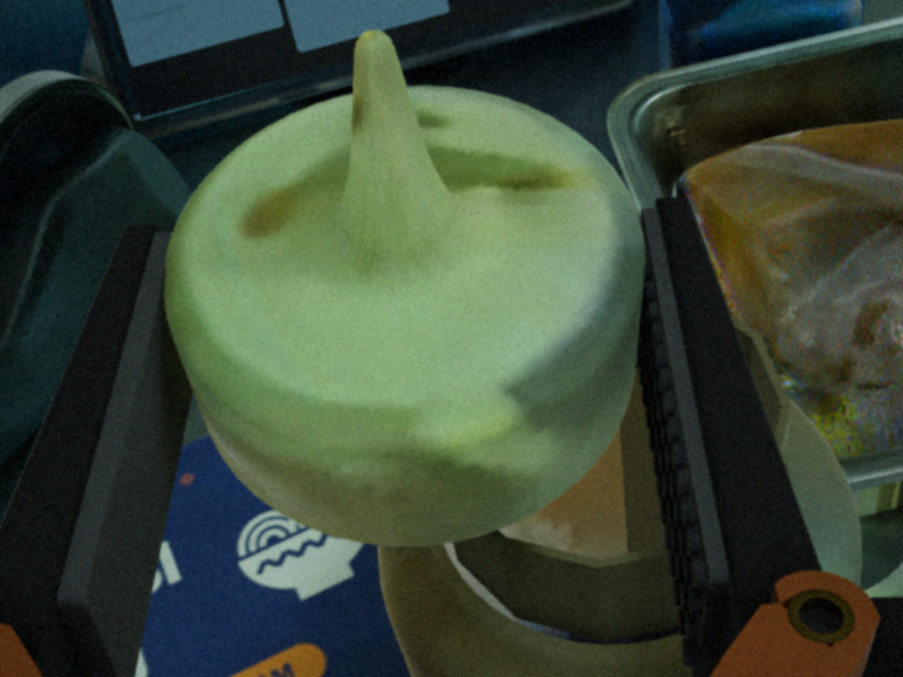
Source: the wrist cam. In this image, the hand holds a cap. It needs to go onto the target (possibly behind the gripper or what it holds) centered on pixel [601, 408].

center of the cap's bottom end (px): (415, 358)
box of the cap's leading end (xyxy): [202, 202, 633, 550]
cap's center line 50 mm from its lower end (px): (381, 101)
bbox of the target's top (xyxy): [422, 275, 789, 567]
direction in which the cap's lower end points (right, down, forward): [0.08, 0.59, 0.80]
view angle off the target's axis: 37°
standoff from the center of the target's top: 19.7 mm
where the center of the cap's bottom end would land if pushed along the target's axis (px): (435, 436)

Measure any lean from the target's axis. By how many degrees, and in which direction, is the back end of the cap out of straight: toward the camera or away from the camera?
3°, toward the camera

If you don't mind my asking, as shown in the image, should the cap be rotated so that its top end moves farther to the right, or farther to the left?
Its top end should move 4° farther to the left.
